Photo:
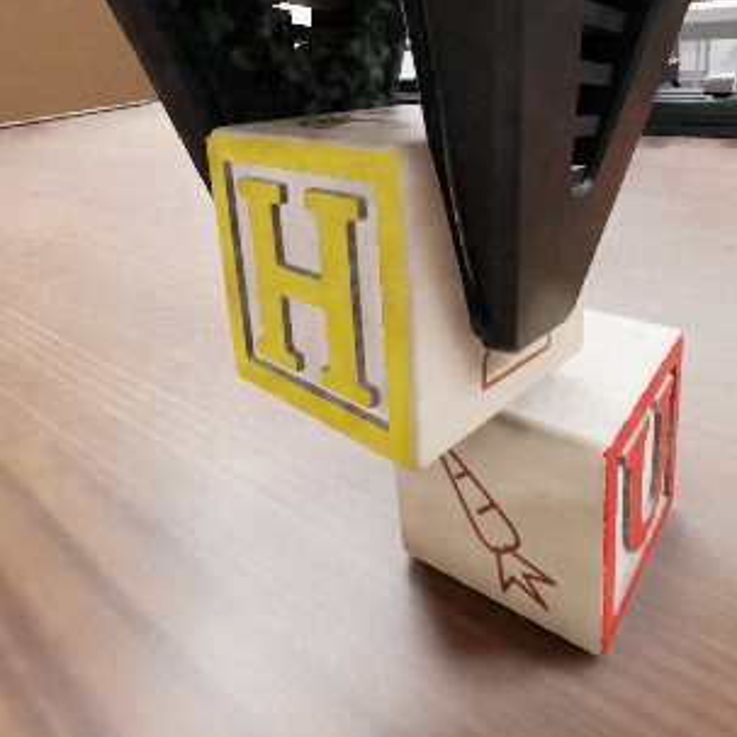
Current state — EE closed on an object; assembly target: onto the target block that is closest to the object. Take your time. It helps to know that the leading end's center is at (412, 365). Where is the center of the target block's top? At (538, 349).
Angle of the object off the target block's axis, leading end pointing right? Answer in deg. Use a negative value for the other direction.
-2
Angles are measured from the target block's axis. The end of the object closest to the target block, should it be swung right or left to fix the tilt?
It should be swung right.
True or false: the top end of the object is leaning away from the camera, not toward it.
True
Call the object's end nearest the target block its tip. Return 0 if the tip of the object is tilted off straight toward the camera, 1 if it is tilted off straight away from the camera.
0
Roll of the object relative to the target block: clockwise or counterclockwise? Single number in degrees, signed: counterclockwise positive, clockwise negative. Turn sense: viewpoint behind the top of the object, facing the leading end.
-6
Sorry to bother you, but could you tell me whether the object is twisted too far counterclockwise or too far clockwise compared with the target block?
Clockwise
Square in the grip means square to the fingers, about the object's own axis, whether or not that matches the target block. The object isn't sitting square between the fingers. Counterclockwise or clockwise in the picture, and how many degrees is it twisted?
Clockwise, 5°
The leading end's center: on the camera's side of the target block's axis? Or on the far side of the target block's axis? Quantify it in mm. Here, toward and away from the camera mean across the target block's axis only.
Camera's side, 8.5 mm
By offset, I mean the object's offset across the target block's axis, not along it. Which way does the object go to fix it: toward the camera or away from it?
Away from the camera, 8.5 mm.
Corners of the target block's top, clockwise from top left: (379, 373), (495, 286), (686, 326), (608, 452)
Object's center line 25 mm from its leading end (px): (402, 159)
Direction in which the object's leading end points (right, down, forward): [0.04, 0.96, 0.26]
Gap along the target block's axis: 3.5 mm
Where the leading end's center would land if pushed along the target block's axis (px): (415, 390)
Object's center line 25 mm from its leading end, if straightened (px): (393, 162)
